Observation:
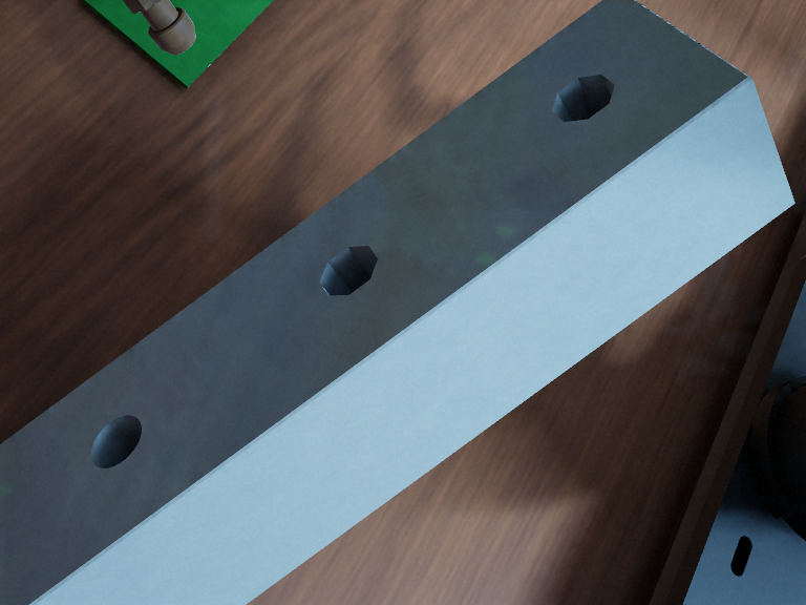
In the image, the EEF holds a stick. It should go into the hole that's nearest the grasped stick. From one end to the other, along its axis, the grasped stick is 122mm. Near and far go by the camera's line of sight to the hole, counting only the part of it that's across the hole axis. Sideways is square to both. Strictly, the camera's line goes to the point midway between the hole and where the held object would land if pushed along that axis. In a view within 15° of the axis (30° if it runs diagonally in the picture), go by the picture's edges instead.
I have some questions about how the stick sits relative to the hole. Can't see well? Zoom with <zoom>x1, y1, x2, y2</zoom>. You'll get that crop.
<zoom>70, 0, 530, 460</zoom>
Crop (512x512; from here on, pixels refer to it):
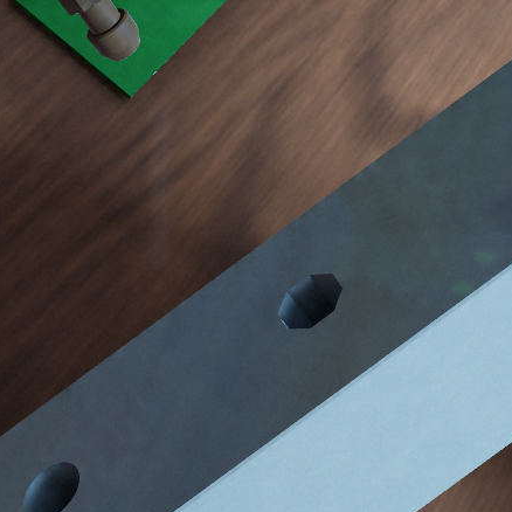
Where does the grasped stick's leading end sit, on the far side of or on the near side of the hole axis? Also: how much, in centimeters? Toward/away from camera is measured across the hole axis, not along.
0.23 cm to the far side
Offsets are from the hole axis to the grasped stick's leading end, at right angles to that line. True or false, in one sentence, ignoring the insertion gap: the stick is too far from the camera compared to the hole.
True, it is too far from the camera.
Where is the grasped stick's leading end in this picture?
(126, 50)
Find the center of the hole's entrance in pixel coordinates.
(309, 301)
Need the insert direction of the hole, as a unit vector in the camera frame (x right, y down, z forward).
[0.45, 0.59, 0.67]
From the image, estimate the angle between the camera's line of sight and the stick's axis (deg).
67
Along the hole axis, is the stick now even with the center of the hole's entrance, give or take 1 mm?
no
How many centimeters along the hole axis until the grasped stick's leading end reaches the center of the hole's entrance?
6.61 cm
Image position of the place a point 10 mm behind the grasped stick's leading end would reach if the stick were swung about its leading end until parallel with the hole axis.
(91, 5)
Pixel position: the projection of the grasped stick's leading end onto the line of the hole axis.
(121, 62)
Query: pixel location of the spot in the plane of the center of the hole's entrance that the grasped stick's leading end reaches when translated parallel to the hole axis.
(312, 289)
